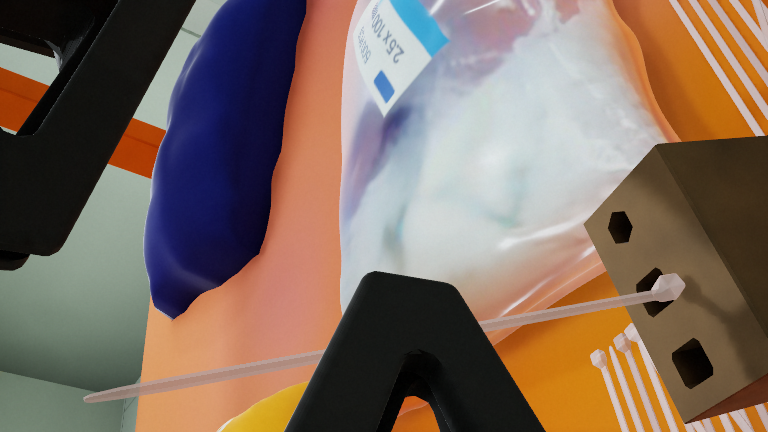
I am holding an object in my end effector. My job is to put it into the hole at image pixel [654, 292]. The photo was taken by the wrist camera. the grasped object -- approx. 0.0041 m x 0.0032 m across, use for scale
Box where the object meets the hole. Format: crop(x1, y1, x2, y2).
crop(508, 150, 768, 410)
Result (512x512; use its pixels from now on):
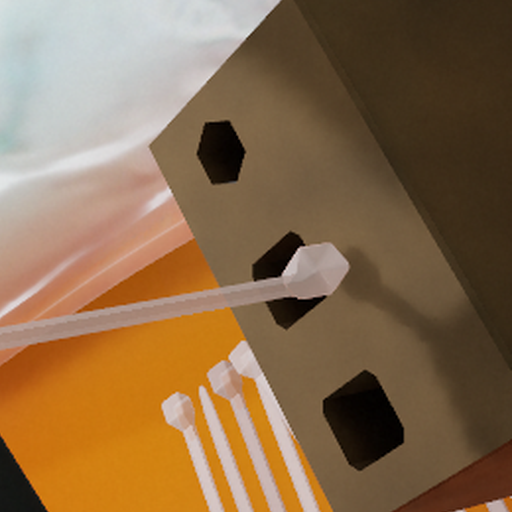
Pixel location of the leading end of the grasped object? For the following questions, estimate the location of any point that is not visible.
[333, 267]
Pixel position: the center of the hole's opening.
[288, 280]
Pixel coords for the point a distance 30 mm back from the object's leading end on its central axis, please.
[56, 317]
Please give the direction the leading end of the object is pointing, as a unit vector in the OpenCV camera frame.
[0.90, -0.10, 0.43]
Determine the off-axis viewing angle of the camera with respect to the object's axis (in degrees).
45.7°
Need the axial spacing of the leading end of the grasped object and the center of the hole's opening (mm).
1.5 mm
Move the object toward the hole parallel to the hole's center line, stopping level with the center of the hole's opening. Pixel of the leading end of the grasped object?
[346, 265]
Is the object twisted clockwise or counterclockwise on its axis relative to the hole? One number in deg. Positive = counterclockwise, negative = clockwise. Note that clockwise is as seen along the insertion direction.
+14.4
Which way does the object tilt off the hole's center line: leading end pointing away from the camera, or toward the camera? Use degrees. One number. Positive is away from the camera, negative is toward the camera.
+0.5
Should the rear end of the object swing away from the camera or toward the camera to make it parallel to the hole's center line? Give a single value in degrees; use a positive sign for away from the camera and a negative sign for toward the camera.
+0.5
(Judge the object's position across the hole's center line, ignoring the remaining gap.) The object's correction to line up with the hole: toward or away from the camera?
Away
